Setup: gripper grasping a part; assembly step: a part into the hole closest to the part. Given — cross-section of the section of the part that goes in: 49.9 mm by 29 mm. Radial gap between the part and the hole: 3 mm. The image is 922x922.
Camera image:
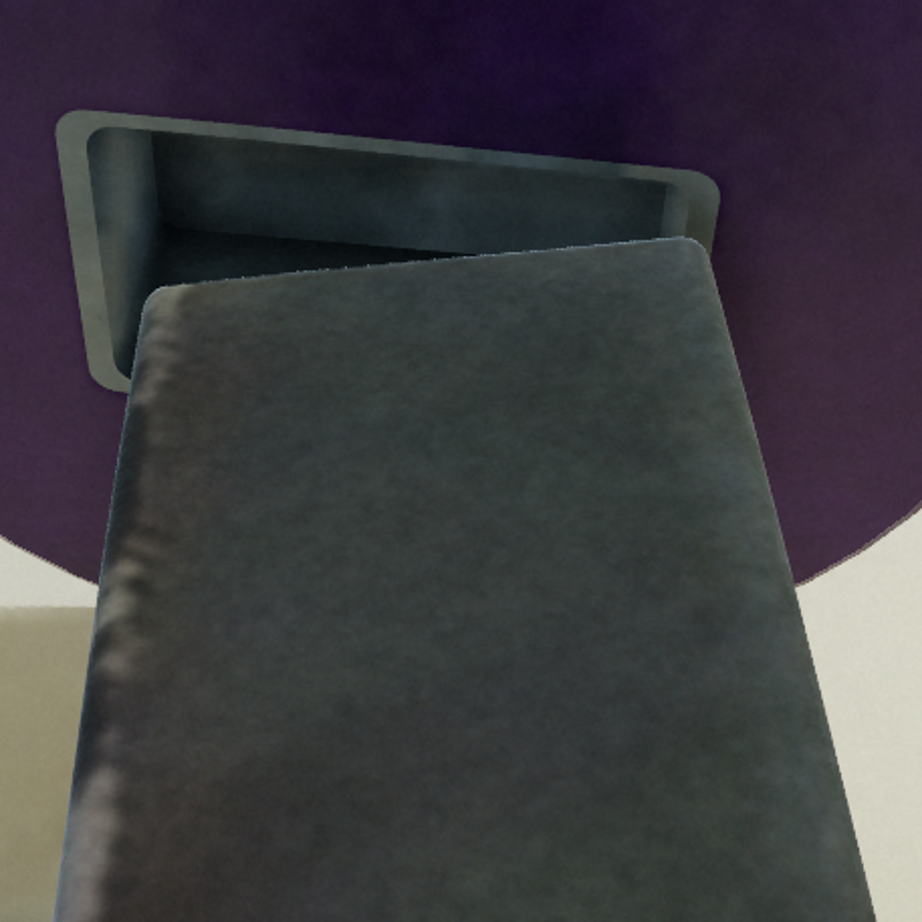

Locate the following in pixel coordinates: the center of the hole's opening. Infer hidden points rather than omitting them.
[386, 285]

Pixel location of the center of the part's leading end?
[440, 366]

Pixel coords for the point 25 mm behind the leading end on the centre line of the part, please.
[450, 574]

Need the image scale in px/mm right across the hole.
10.4

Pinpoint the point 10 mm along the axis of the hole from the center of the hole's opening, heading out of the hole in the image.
[375, 362]

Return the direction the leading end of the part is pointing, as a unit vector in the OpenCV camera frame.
[-0.06, -0.57, 0.82]

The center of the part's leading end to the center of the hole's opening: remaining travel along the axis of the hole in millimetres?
12 mm

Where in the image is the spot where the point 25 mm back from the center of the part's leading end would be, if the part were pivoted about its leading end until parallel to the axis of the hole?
[413, 596]

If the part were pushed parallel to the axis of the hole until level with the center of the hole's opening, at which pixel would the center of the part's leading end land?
[451, 272]

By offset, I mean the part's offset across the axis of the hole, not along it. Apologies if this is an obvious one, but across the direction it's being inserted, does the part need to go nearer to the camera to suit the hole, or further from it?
further

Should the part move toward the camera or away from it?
away

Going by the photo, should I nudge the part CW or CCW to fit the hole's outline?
Nudge it 9° CW.

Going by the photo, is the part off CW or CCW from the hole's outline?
It's off 9° CCW.

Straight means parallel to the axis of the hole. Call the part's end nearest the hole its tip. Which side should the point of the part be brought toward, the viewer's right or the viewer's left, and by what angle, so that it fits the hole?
The viewer's right, 6°

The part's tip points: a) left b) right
a

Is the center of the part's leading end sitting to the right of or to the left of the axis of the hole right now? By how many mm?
6 mm right

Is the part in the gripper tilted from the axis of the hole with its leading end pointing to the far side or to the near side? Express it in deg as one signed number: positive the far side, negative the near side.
7

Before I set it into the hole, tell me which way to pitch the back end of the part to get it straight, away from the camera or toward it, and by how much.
Away from the camera by 7°
